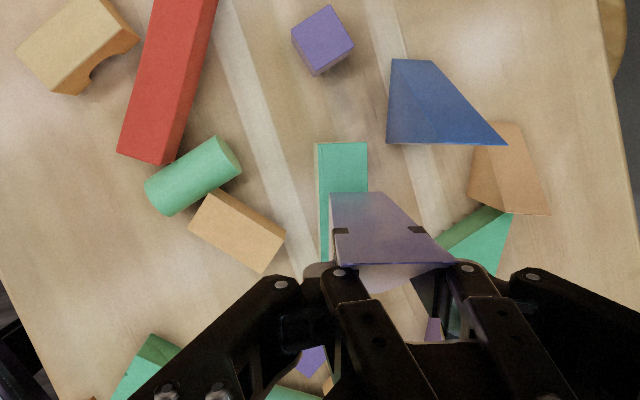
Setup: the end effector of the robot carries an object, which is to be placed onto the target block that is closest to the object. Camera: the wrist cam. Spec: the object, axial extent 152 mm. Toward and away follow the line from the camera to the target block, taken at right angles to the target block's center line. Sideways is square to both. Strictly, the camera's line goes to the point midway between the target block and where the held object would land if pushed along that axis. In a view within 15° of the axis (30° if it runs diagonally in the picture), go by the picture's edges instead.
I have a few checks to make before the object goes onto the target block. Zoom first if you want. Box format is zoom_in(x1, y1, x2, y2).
zoom_in(140, 10, 530, 400)
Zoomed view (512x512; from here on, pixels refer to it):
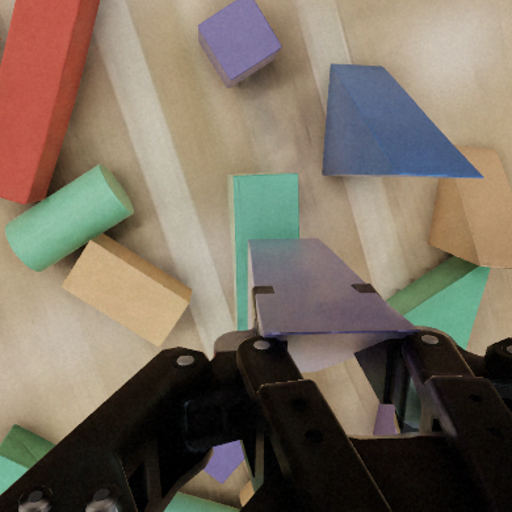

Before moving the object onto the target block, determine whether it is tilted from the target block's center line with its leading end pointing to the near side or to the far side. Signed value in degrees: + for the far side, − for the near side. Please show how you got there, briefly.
If it were straight, the object would be seen about 18° from end-on
It's seen about 18° from end-on
Its tail end leans 18 - 18 = 0°
=> 0

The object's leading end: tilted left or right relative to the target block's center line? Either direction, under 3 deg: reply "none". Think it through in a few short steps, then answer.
Leading end at [282, 306]
50 mm back along its center line: [296, 338]
If it were straight, that would be at [297, 337]
The difference has a component of 1.7 px left
At about 2.25 px/mm, that's 1.7 / 2.25 = 0.8 mm
Its tail end leans asin(0.8 / 50) = 1° that way, so its leading end points right
=> none

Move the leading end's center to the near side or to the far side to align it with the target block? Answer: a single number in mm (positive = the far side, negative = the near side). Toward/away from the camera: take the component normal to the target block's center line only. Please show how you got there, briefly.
Leading end at [282, 306], target block at [268, 306]
Gap along the axis ≈ 17.5 mm
Pushed straight on, it lands at [277, 298]
Its miss has a component of 3.7 px to the near side
Scale that way ≈ 1.68 px/mm
Offset = 3.7 / 1.68 = 2.2 mm
=> 2.2

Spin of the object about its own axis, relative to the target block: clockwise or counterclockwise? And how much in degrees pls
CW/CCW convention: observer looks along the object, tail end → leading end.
clockwise, 1 deg

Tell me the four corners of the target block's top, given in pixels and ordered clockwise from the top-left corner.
[232, 174], [299, 172], [301, 426], [239, 430]

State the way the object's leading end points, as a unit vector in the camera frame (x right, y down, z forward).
[-0.04, -0.17, 0.98]

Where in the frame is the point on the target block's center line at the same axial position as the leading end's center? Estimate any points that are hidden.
[272, 315]
